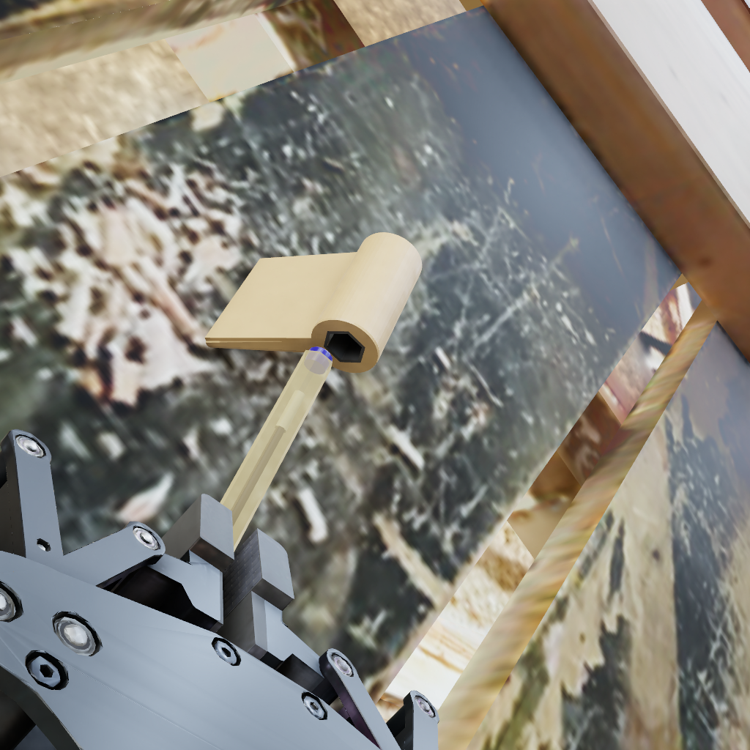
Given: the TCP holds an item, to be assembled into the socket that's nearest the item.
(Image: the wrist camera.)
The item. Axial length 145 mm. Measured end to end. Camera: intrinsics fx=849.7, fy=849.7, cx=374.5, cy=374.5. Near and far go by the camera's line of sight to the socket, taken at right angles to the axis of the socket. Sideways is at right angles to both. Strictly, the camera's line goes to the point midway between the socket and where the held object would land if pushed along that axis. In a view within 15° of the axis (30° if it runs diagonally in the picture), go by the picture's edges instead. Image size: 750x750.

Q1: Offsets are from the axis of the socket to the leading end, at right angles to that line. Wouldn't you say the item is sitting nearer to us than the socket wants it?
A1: Yes
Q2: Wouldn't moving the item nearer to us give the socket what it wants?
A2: No
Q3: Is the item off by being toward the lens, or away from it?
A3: Toward the lens, 1.9 mm.
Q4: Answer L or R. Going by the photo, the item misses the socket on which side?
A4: L
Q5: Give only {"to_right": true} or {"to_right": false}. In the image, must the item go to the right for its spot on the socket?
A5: {"to_right": true}
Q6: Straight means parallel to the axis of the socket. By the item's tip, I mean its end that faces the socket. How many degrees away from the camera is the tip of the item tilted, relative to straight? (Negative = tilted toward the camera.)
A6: -8°
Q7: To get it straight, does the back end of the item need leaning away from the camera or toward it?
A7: Toward the camera
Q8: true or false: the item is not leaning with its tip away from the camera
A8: true
